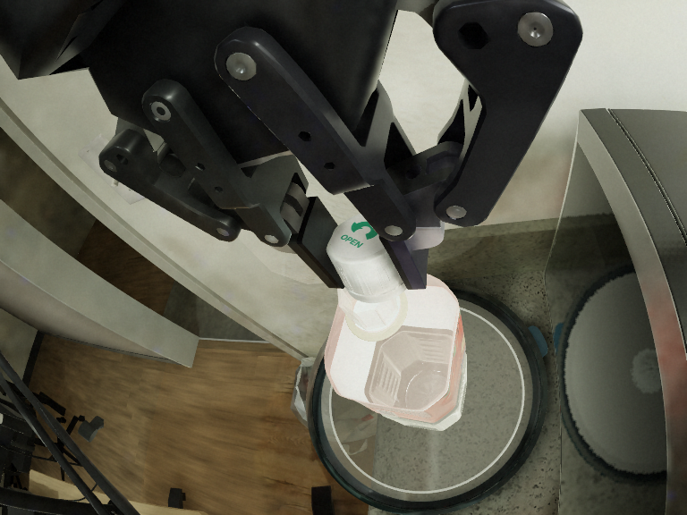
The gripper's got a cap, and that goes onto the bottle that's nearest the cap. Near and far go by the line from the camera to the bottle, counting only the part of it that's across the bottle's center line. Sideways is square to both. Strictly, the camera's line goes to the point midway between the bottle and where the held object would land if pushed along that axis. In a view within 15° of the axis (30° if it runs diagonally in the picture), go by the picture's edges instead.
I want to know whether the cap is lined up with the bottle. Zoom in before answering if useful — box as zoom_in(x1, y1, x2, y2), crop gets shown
zoom_in(310, 210, 490, 390)
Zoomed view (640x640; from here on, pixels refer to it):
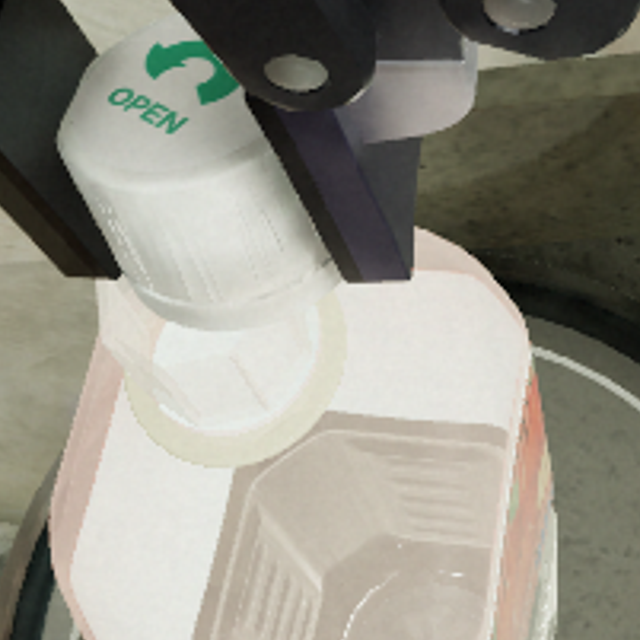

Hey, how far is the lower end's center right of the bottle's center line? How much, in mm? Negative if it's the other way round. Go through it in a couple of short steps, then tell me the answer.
Lower end at (250, 229), bottle at (186, 285)
Gap along the axis ≈ 6.7 mm
Pushed straight on, it lands at (264, 255)
Its miss has a component of 82.5 px right
Scale that way ≈ 8.05 px/mm
Offset = 82.5 / 8.05 = 10.2 mm
Answer: +10.2

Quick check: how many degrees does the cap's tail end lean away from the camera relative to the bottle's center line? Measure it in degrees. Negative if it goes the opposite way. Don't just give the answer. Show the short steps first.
Lower end at (250, 229)
20 mm back along its center line: (201, 106)
If it were straight, that would be at (203, 136)
The difference has a component of 29.7 px away from the camera
At about 7.3 px/mm, that's 29.7 / 7.3 = 4.1 mm
Its tail end leans asin(4.1 / 20) = 12° that way, so its lower end points towards the camera
Answer: +12

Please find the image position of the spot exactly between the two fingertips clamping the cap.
(247, 207)

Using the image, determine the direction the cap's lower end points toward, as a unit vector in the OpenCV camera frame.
[0.34, 0.70, 0.63]

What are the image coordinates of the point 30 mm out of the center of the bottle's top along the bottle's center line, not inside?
(101, 155)
